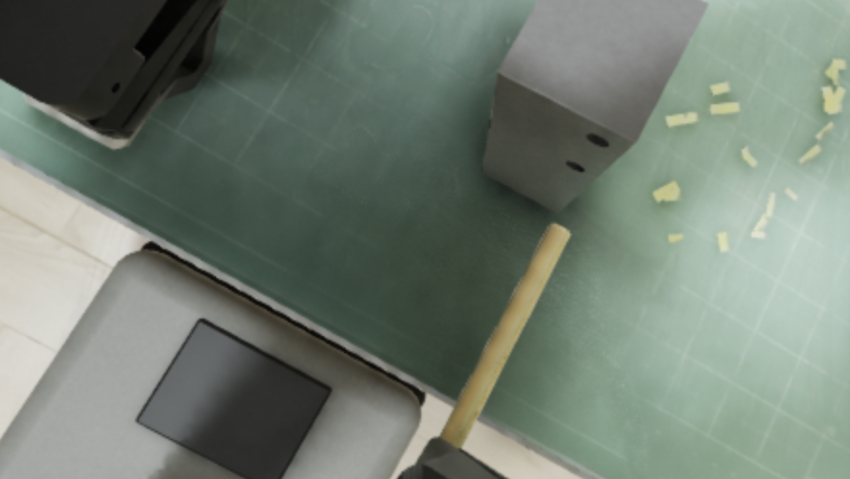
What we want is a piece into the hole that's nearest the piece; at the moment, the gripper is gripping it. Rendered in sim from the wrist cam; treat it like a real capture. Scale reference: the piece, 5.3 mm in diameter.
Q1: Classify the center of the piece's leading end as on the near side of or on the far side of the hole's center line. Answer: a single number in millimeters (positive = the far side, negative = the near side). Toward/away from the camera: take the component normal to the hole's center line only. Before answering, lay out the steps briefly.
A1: Leading end at (560, 228), hole at (597, 140)
Gap along the axis ≈ 26.0 mm
Pushed straight in, it lands at (611, 132)
Its miss has a component of 13.4 px to the near side
Scale that way ≈ 1.59 px/mm
Offset = 13.4 / 1.59 = 8.4 mm
Final answer: -8.4
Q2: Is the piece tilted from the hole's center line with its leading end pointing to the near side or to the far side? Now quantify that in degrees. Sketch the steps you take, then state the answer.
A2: If it were straight, the piece would be seen about 78° from end-on
It's seen about 77° from end-on
Its rear end leans 78 - 77 = 1° to the near side, so its leading end points to the far side
Final answer: Far side, 1°
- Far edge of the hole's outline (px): (595, 144)
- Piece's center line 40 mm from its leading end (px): (477, 388)
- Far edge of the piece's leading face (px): (559, 230)
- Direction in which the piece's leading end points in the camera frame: [0.48, -0.86, 0.17]
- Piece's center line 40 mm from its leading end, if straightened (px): (475, 387)
